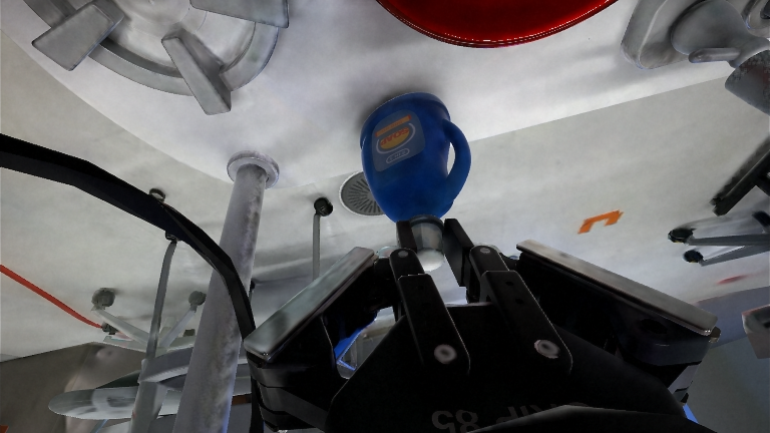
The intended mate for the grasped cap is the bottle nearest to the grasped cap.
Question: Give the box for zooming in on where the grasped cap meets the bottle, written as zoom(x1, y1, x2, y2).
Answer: zoom(370, 190, 480, 300)
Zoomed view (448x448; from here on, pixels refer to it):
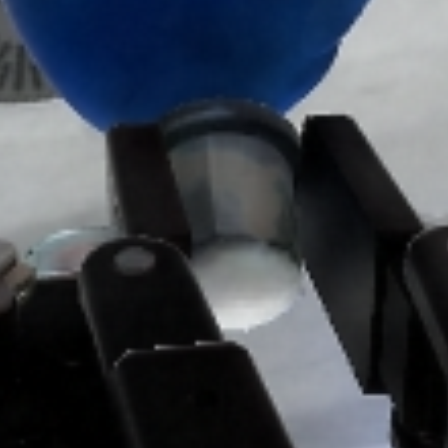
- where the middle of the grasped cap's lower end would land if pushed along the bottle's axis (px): (204, 106)
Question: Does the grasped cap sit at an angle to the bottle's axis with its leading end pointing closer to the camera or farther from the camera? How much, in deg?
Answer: farther, 12°
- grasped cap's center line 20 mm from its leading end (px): (229, 265)
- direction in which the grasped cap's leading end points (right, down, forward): [0.01, -0.67, 0.75]
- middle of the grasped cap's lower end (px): (216, 162)
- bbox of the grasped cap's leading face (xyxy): [129, 95, 305, 222]
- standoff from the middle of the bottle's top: 10 mm
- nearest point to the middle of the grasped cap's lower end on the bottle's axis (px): (217, 163)
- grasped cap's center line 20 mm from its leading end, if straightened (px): (243, 281)
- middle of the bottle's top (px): (204, 108)
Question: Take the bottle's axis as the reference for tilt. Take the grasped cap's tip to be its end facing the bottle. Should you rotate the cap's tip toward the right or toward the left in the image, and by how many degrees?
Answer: Toward the left, 4°
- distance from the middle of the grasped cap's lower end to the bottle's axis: 1 mm
